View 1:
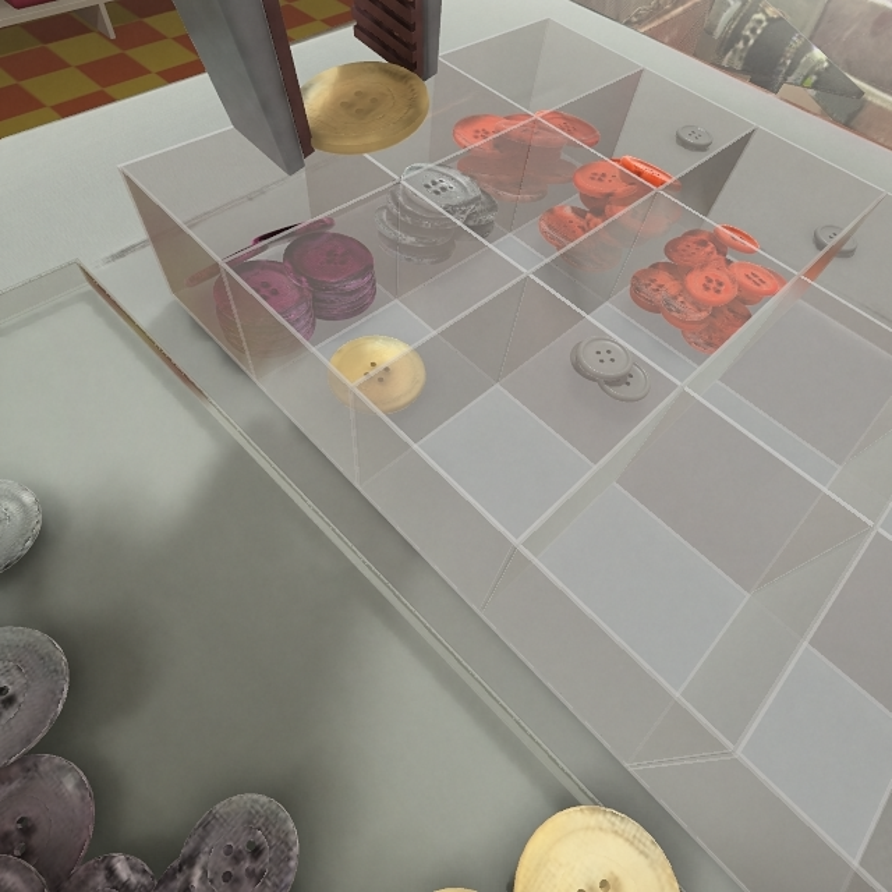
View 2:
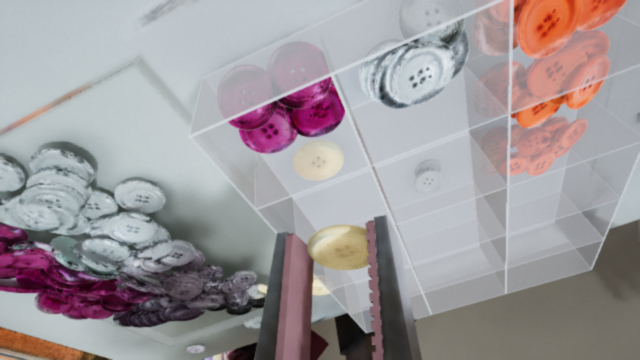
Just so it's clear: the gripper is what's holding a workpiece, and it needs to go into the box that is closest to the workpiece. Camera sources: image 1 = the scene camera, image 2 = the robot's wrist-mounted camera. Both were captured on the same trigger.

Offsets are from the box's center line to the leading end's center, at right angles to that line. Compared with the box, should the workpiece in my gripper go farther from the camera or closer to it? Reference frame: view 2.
It should go farther from the camera.
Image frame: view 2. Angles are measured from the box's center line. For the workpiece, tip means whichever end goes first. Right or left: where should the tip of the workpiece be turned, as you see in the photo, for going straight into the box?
left
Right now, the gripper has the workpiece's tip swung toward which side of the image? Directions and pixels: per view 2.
Right
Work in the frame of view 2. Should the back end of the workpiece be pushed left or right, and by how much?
Right, 10.1°
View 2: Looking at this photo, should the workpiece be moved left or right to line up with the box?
It should be moved left.
